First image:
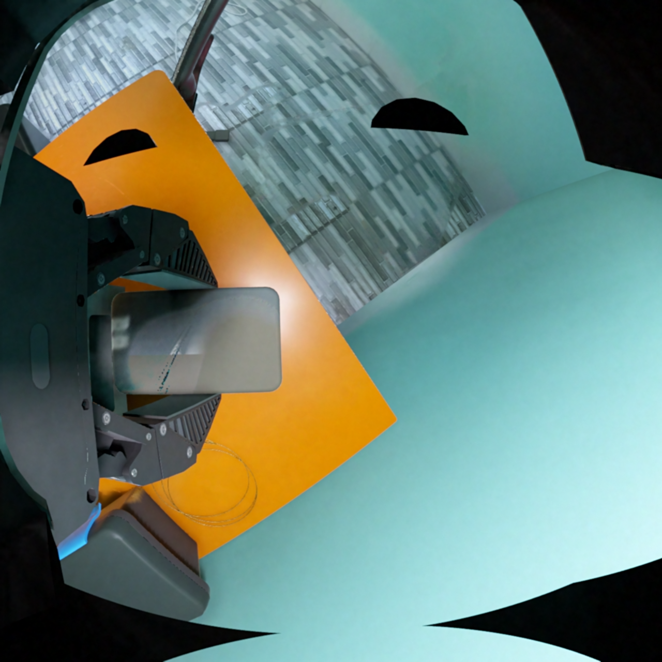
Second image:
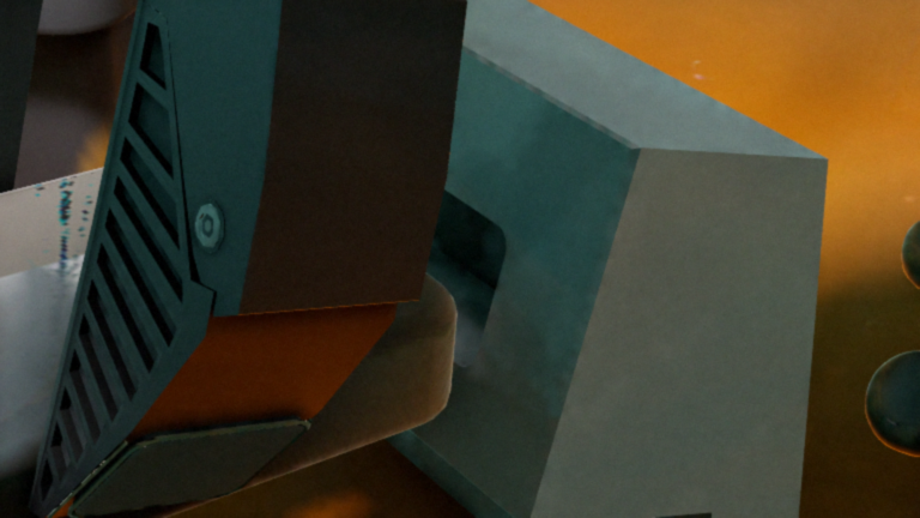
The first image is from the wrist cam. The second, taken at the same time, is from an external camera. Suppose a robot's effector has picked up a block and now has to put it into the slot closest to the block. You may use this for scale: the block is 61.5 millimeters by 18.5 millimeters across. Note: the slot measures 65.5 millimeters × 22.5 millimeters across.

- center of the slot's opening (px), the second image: (371, 218)
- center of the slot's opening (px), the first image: (101, 366)
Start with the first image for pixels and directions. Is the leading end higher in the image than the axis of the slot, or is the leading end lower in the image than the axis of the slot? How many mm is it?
higher, 15.3 mm
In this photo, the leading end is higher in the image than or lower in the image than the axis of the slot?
higher
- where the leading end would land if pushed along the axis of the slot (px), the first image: (101, 342)
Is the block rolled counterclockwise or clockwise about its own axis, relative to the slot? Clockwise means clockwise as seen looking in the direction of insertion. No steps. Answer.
clockwise
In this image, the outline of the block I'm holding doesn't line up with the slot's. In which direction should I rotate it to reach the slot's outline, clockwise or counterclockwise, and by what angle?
Counterclockwise, 3°.
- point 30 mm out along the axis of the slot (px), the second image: (206, 214)
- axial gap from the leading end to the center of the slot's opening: 13.4 mm
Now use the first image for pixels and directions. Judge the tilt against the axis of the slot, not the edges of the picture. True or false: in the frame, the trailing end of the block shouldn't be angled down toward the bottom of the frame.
False
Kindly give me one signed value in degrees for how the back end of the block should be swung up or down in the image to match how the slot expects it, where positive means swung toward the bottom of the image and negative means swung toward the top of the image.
+5°
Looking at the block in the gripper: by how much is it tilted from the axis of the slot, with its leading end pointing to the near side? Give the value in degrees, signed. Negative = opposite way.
+15
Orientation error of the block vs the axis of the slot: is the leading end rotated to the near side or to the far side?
near side
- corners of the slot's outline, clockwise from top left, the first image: (89, 314), (111, 314), (115, 411), (94, 419)
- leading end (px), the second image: (351, 262)
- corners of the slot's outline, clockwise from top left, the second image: (283, 81), (511, 234), (471, 374), (253, 205)
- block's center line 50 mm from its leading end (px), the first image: (190, 341)
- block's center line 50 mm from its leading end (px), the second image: (44, 355)
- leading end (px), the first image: (116, 343)
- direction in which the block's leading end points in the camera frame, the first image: [-0.98, 0.03, -0.19]
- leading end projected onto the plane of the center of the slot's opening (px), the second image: (423, 263)
